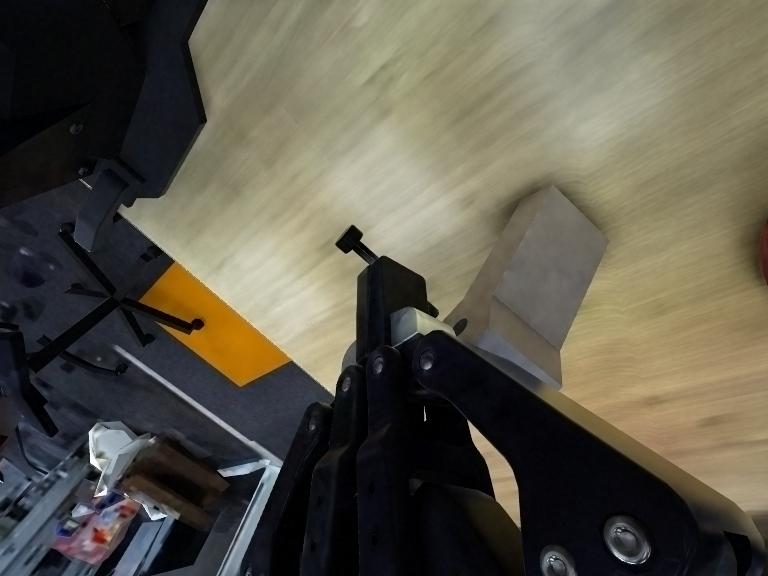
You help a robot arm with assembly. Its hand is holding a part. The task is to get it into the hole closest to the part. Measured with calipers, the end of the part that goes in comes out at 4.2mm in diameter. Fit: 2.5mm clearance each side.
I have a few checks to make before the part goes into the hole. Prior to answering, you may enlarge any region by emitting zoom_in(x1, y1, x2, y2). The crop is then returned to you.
zoom_in(400, 290, 500, 390)
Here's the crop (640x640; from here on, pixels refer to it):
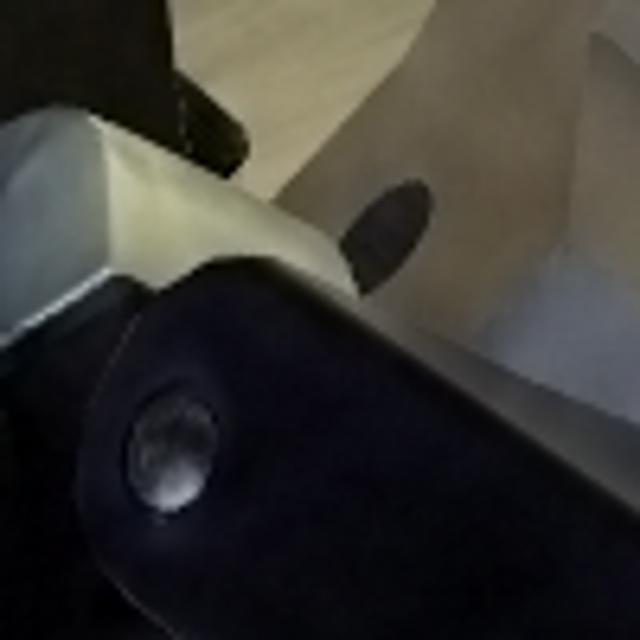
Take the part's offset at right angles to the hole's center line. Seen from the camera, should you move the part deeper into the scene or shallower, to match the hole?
Deeper
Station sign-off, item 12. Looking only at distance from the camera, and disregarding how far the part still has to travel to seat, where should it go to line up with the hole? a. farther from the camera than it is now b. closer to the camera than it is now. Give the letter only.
a
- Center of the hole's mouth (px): [379, 240]
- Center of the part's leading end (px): [231, 161]
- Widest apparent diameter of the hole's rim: 145 px
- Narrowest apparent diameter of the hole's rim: 65 px
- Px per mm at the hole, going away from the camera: 7.0
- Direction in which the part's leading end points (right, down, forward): [0.73, 0.63, 0.26]
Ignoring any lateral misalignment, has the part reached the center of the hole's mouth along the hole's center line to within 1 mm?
No
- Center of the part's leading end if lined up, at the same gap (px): [226, 119]
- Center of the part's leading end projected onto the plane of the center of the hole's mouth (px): [388, 285]
